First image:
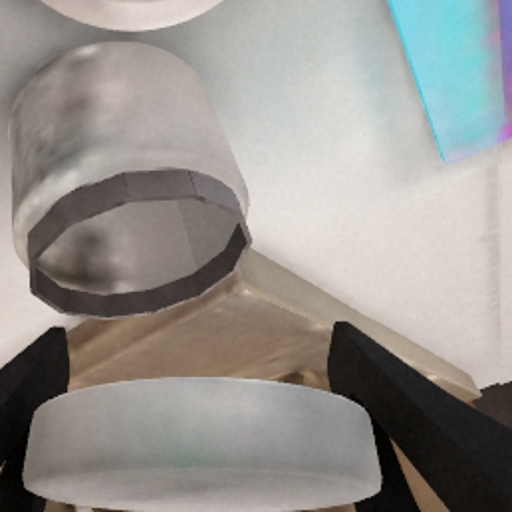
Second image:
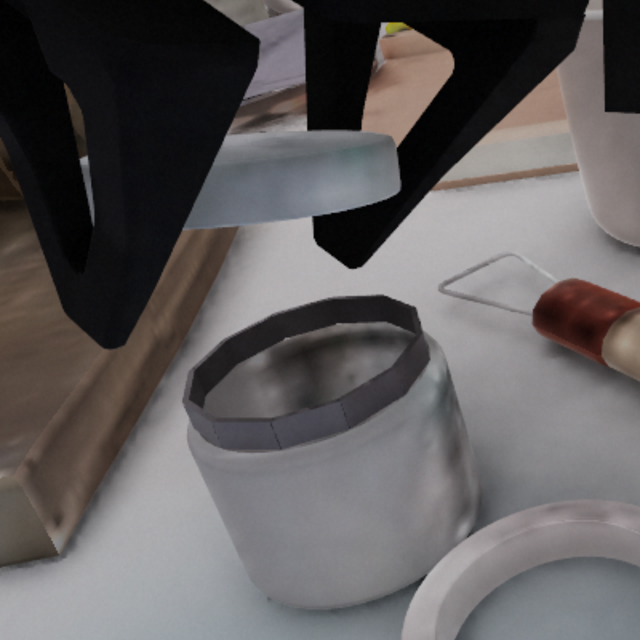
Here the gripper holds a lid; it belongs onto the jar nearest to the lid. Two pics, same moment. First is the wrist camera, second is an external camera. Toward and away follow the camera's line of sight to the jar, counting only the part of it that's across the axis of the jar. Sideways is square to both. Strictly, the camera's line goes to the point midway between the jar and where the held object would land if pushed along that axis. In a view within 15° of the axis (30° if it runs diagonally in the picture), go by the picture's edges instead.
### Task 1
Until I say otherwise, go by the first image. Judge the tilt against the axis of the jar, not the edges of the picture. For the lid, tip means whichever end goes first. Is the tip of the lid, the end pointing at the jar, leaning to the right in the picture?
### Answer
Yes

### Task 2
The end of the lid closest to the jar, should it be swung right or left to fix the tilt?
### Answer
It should be swung left.

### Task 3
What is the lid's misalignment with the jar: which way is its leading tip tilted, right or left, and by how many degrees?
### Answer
Right, 14 degrees

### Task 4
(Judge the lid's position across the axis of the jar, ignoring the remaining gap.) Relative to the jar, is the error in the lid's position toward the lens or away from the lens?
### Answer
Toward the lens

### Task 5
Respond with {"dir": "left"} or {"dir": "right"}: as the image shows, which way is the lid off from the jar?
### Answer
{"dir": "right"}

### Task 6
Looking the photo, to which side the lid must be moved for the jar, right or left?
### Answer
Left

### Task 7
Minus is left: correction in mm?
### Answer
-3.7 mm
